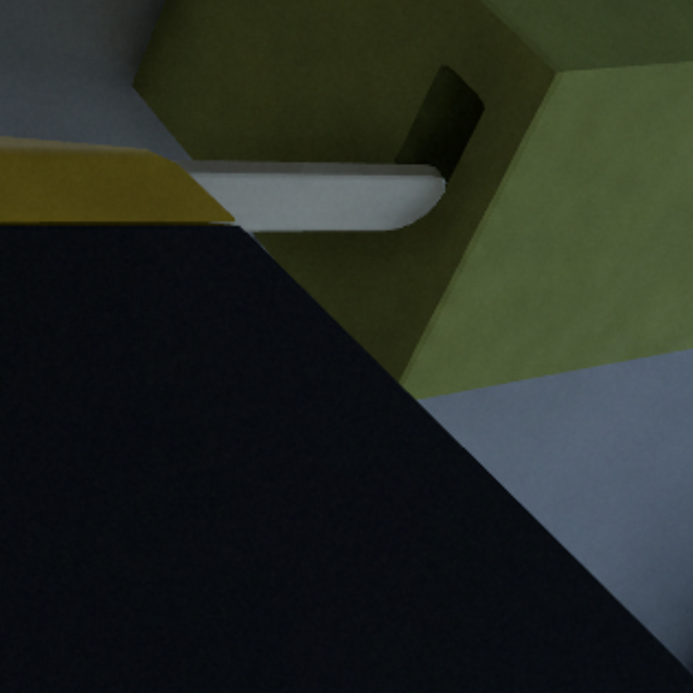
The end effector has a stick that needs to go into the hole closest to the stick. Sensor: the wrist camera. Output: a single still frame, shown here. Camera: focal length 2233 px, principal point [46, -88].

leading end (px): [433, 198]
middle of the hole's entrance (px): [437, 137]
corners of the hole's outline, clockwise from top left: [443, 59], [487, 104], [432, 214], [390, 168]
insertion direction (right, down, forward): [0.83, -0.02, 0.56]
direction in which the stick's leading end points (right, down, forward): [0.80, 0.08, 0.60]
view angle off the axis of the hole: 46 degrees
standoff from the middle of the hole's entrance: 1 mm
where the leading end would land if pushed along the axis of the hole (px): [444, 196]

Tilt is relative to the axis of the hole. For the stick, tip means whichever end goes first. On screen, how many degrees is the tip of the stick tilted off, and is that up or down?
5°, down

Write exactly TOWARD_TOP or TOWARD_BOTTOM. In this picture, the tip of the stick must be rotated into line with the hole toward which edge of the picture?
TOWARD_TOP

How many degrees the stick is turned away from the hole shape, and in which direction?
10° clockwise

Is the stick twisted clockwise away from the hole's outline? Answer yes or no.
Yes

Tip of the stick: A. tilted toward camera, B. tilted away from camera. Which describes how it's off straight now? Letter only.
B

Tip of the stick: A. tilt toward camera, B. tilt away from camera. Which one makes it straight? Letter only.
A
